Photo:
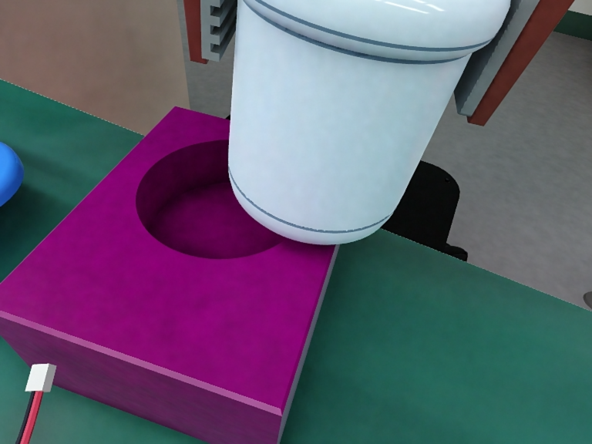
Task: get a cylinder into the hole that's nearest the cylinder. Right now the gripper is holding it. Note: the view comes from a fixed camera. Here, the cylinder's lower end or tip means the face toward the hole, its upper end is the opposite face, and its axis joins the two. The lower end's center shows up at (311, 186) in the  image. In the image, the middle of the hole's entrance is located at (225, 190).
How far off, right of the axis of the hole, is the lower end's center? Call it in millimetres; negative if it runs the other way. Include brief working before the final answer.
Lower end at (311, 186), hole at (225, 190)
Gap along the axis ≈ 4.1 mm
Pushed straight in, it lands at (310, 196)
Its miss has a component of 84.7 px right
Scale that way ≈ 3.25 px/mm
Offset = 84.7 / 3.25 = 26.1 mm
Final answer: +26.1

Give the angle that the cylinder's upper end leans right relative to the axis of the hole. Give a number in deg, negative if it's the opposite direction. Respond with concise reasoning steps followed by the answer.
Lower end at (311, 186)
50 mm back along its center line: (356, 16)
If it were straight, that would be at (338, 14)
The difference has a component of 18.1 px right
At about 4.59 px/mm, that's 18.1 / 4.59 = 3.9 mm
Its upper end leans asin(3.9 / 50) = 4° that way, so its lower end points left
Final answer: +4

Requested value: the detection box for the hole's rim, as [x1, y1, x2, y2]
[135, 139, 309, 258]

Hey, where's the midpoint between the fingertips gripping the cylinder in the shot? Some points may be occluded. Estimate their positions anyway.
(342, 68)

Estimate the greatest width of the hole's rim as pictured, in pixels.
173 px

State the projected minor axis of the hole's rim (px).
119 px

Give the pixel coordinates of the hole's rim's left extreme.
(137, 185)

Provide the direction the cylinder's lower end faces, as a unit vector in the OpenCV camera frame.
[-0.17, 0.68, 0.72]

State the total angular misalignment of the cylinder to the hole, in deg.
5°
